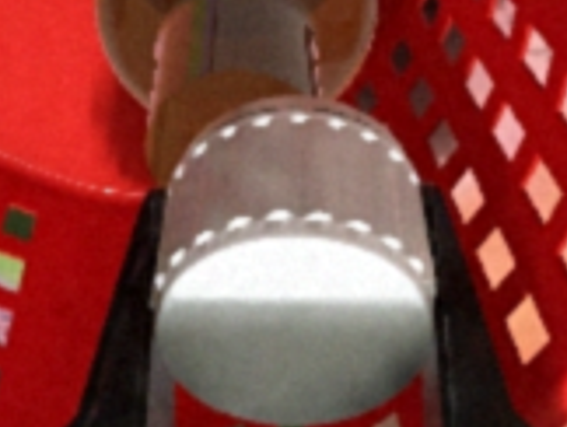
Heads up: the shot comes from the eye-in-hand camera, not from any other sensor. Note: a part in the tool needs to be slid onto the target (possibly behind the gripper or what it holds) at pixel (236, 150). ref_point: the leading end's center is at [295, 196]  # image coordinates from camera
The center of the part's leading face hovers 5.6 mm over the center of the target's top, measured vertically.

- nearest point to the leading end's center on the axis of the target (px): [237, 176]
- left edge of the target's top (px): [144, 155]

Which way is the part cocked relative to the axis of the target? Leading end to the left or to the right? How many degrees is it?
3° right

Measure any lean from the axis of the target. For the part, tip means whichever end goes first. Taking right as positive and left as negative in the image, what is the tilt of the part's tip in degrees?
3°
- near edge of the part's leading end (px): [292, 93]

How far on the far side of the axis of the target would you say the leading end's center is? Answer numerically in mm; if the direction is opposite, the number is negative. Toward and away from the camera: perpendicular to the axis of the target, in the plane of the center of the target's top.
4

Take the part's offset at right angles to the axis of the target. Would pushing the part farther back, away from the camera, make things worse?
Yes
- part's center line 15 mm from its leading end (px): [294, 276]
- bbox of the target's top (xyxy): [147, 71, 327, 220]
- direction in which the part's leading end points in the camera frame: [0.03, -0.64, 0.77]
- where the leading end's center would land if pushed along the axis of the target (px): [292, 170]
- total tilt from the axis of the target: 4°
